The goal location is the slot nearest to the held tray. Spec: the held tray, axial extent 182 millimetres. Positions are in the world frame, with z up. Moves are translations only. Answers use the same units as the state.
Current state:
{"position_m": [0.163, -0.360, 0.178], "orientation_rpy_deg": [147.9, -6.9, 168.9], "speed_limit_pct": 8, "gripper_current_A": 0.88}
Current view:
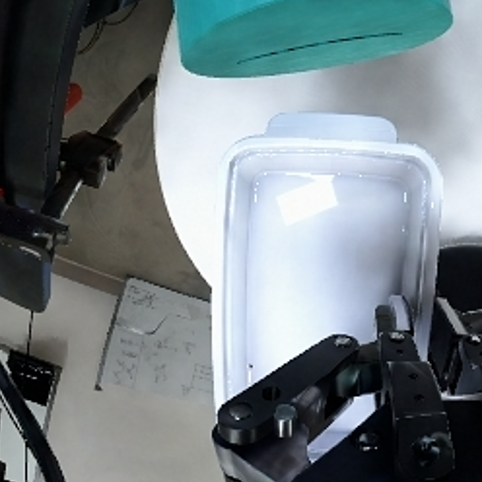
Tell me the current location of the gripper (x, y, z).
[0.163, -0.360, 0.178]
